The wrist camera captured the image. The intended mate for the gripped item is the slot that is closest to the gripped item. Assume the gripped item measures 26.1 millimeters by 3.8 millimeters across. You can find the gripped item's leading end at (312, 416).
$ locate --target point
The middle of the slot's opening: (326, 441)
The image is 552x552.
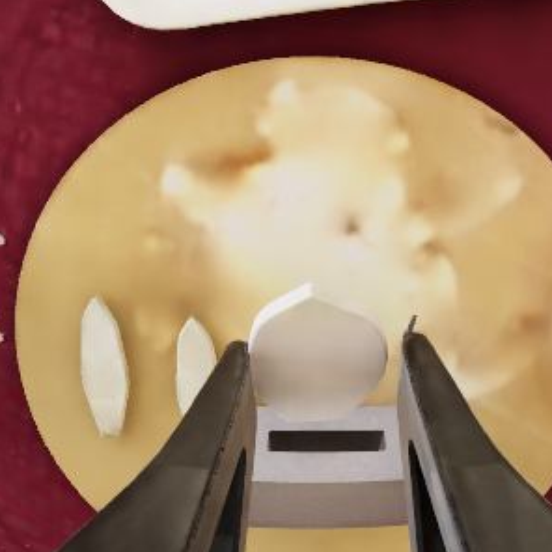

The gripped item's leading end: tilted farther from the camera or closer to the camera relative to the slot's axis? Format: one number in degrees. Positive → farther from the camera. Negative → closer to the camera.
0.6
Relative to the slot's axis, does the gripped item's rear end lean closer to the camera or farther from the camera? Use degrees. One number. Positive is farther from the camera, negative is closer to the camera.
-0.6
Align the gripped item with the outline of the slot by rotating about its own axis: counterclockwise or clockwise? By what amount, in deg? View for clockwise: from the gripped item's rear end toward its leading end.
0.6 degrees clockwise
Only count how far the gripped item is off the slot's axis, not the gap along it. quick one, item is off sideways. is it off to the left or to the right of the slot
to the left
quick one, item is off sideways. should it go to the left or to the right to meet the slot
to the right
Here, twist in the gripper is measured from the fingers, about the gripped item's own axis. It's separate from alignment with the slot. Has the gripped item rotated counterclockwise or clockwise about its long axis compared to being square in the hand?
Counterclockwise
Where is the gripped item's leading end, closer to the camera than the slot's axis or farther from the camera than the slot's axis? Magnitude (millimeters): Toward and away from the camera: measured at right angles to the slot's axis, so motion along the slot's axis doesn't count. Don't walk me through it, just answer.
5.2 mm closer
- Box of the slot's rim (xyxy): [267, 428, 386, 451]
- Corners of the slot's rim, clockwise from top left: (268, 429), (384, 428), (386, 450), (267, 451)
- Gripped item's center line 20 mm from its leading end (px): (315, 364)
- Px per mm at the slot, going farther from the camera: 3.4
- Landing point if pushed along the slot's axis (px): (310, 458)
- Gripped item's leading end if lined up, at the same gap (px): (330, 398)
